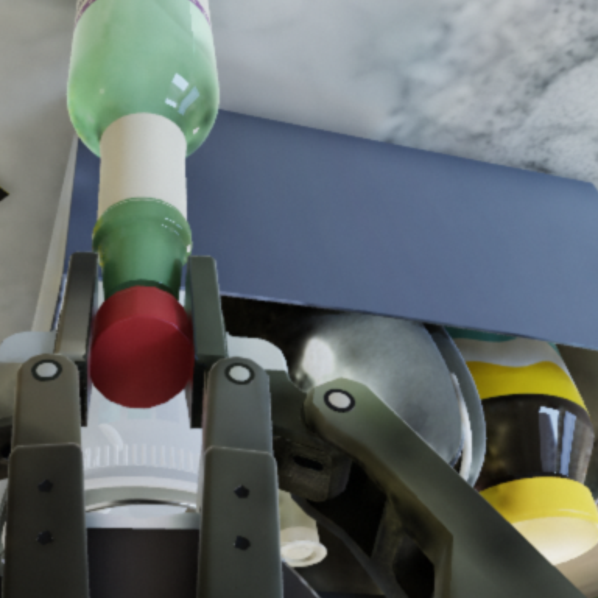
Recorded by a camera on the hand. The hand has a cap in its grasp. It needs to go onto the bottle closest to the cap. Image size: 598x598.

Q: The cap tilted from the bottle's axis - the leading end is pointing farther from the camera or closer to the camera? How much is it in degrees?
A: Farther, 23 degrees
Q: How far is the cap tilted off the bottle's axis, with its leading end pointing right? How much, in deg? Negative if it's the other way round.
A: 0
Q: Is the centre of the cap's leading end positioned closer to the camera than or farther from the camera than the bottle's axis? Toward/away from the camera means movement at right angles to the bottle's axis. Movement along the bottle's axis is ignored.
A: Farther
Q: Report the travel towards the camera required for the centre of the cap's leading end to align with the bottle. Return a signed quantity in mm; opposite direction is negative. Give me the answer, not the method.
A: 2.0
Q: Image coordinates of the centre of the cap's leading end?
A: [140, 330]
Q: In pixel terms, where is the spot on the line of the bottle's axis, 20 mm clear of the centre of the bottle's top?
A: [141, 375]
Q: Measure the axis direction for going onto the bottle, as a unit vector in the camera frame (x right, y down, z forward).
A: [-0.02, -0.67, 0.74]
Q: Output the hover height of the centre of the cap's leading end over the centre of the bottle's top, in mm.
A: 6.2 mm
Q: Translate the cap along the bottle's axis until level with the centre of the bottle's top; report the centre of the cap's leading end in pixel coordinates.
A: [140, 309]
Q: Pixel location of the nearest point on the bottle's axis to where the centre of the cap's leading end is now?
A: [141, 324]
